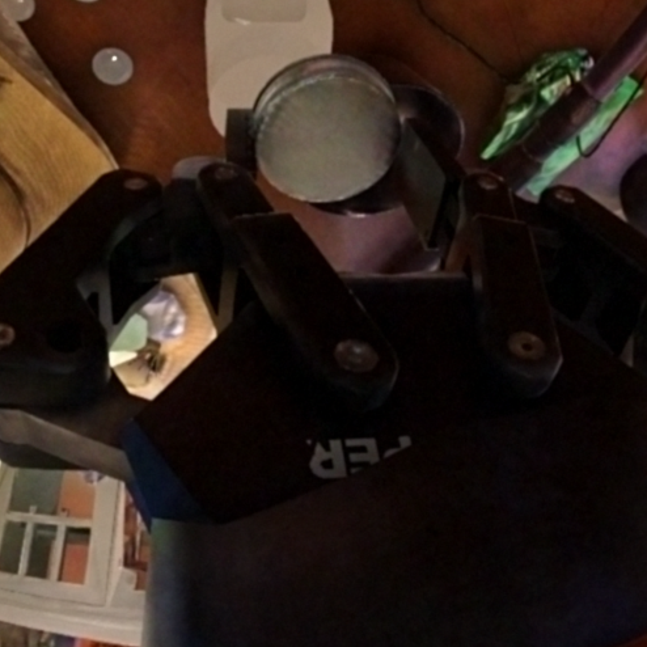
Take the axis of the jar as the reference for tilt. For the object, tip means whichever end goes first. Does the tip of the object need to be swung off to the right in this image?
Yes.
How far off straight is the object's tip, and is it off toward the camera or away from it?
9°, away from the camera
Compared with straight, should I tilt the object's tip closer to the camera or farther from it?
Closer to the camera.
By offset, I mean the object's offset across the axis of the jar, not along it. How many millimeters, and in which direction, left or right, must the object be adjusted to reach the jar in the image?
16 mm, left
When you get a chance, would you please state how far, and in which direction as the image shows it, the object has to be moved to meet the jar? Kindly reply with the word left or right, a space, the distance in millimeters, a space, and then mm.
left 16 mm
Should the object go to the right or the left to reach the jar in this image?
The left
